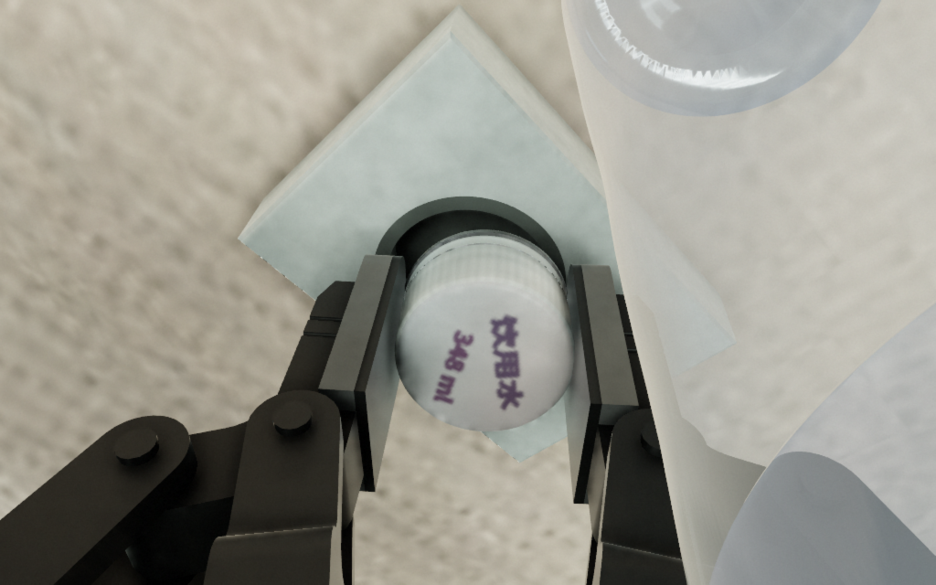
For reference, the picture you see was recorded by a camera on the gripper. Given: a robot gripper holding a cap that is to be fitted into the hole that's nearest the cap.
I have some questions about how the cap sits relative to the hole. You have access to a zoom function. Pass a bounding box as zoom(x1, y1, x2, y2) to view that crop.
zoom(290, 50, 700, 460)
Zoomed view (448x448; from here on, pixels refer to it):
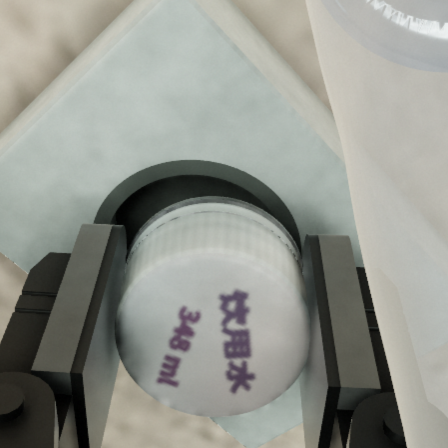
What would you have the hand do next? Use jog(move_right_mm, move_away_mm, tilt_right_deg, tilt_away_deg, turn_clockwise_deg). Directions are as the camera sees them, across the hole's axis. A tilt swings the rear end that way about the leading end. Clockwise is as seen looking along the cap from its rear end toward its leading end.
jog(-3.7, 1.7, 0, 9, 0)
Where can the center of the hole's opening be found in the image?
(195, 253)
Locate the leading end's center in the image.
(213, 280)
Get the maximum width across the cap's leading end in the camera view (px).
181
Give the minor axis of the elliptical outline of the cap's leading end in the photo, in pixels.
159
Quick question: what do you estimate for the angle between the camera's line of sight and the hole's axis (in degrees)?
35.4
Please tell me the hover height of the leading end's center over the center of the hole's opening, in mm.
9.6
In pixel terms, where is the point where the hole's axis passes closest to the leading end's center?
(191, 285)
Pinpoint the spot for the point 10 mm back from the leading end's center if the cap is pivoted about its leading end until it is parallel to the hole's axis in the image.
(209, 317)
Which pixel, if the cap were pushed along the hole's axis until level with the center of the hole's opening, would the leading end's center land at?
(216, 248)
